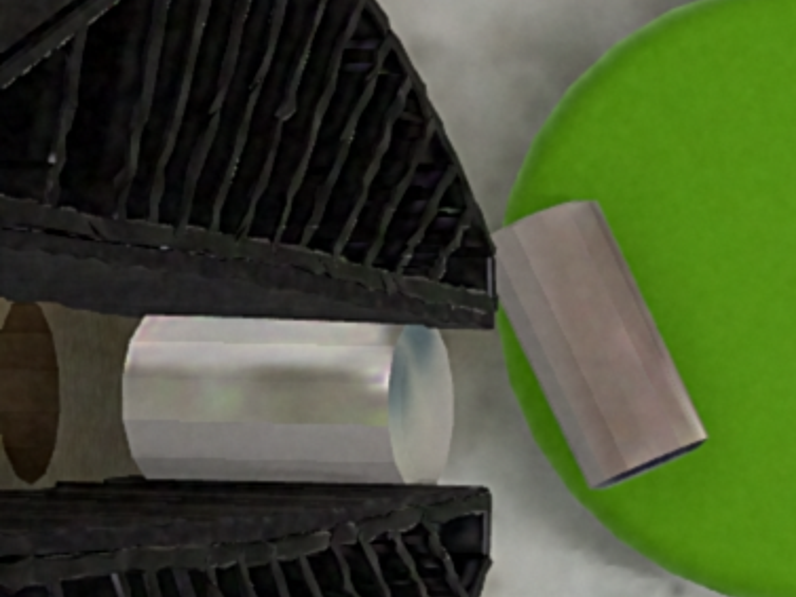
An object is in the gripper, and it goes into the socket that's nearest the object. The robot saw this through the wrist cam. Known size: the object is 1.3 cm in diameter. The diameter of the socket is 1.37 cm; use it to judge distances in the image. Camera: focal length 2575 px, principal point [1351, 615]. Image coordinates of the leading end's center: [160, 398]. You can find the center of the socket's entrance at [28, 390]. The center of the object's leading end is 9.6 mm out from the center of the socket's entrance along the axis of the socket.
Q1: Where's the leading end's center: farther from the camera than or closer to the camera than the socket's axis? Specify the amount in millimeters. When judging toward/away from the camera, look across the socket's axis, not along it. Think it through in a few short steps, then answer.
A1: Leading end at [160, 398], socket at [28, 390]
Gap along the axis ≈ 9.6 mm
Pushed straight in, it lands at [17, 396]
Its miss has a component of 11.5 px closer to the camera
Scale that way ≈ 4.86 px/mm
Offset = 11.5 / 4.86 = 2.4 mm
Final answer: Closer, 2.4 mm
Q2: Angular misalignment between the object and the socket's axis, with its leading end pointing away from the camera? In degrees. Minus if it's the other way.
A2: 10
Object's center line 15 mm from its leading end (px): [367, 403]
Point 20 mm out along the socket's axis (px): [319, 395]
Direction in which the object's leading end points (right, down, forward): [-1.00, -0.02, 0.01]
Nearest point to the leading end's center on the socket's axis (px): [169, 392]
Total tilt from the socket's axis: 10°
